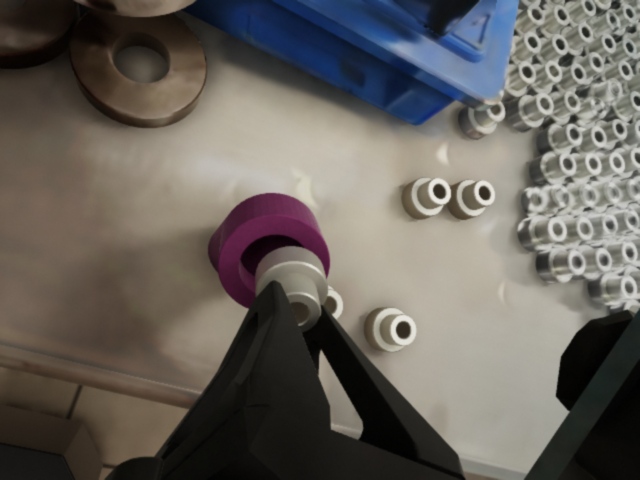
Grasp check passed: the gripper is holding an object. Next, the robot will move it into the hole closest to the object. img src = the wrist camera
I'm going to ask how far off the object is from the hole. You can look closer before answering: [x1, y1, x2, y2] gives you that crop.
[220, 180, 390, 350]
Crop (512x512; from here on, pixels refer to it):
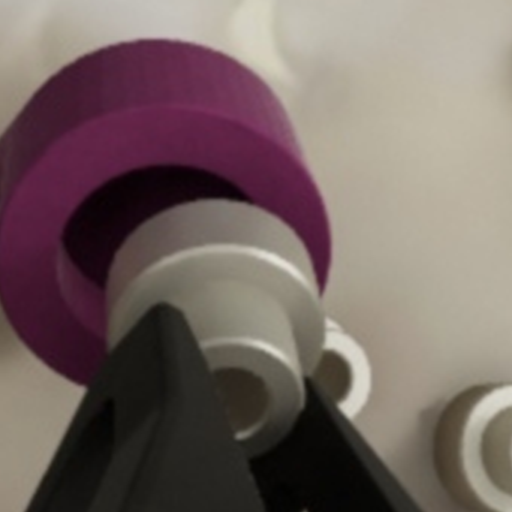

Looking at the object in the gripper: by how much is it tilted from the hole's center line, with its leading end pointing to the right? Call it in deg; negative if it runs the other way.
1

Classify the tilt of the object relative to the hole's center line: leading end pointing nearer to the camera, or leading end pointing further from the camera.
nearer

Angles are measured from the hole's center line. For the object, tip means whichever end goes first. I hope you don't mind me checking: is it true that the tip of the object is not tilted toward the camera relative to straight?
No

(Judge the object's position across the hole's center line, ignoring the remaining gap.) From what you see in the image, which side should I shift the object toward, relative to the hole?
The left
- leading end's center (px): (211, 289)
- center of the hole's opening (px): (165, 262)
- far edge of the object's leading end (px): (223, 372)
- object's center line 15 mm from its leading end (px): (219, 352)
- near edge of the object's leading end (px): (197, 200)
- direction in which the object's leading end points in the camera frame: [-0.14, -0.48, 0.87]
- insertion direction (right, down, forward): [-0.16, -0.42, 0.89]
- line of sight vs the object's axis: 34°
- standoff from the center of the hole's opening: 11 mm
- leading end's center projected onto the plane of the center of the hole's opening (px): (204, 253)
